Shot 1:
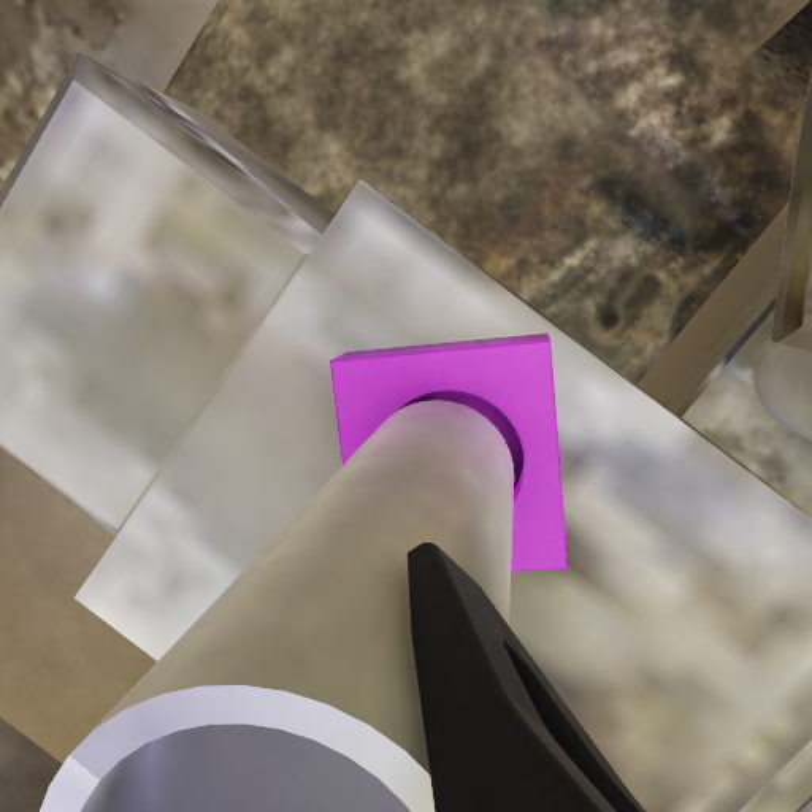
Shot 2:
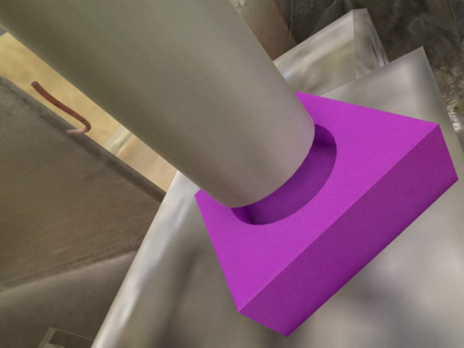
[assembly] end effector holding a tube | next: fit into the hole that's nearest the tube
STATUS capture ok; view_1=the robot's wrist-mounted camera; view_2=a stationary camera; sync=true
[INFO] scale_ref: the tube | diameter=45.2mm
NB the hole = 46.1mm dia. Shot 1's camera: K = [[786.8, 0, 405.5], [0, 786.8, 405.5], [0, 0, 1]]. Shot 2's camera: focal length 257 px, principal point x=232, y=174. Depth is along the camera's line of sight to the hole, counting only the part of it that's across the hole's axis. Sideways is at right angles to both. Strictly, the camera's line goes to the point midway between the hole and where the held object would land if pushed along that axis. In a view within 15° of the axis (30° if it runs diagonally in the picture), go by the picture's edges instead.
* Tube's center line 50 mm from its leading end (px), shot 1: x=416, y=526
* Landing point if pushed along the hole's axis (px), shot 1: x=440, y=467
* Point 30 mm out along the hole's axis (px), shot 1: x=440, y=490
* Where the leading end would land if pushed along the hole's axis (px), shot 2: x=270, y=169
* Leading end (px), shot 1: x=437, y=474
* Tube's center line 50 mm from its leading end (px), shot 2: x=149, y=39
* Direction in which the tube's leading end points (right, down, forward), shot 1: [0.14, -0.16, 0.98]
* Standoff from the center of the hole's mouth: 8.8 mm
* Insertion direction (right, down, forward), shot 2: [0.64, 0.58, 0.50]
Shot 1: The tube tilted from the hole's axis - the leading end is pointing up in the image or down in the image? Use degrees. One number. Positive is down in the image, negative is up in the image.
0
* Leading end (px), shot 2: x=257, y=154
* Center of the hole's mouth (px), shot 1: x=449, y=463
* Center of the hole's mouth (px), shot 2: x=276, y=169
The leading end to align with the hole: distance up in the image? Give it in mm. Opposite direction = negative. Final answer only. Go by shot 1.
1.3
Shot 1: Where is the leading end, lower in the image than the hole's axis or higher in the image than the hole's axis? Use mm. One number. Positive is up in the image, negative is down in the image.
-1.3
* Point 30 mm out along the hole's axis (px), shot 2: x=223, y=114
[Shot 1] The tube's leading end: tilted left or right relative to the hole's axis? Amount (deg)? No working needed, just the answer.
0°
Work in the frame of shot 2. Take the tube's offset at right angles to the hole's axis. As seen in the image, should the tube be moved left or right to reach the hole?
Right
